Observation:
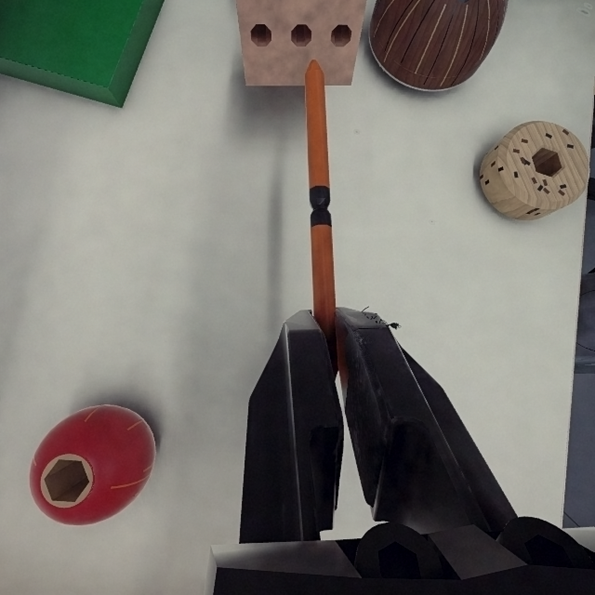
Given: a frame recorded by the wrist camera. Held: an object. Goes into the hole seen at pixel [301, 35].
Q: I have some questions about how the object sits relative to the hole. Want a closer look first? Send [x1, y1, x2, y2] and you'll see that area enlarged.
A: [210, 0, 420, 210]
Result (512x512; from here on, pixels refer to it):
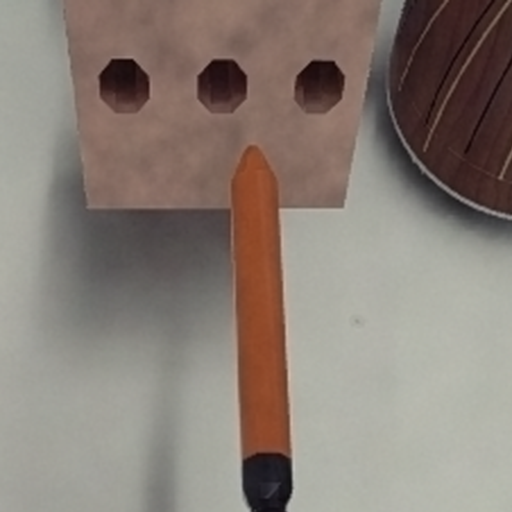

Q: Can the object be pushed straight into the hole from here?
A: Not yet. Tilt the object's back end 10.2° to the near side, pivoting on its leading end. Shift the object 4 mm left and 5 mm to the far side. Then slide it straight in.
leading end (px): [252, 153]
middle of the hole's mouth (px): [222, 87]
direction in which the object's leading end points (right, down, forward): [-0.03, -0.98, 0.19]

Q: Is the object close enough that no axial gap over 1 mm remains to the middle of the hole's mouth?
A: no
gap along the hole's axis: 24 mm
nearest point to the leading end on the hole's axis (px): [229, 190]
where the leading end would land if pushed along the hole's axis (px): [243, 49]
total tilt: 10.3°
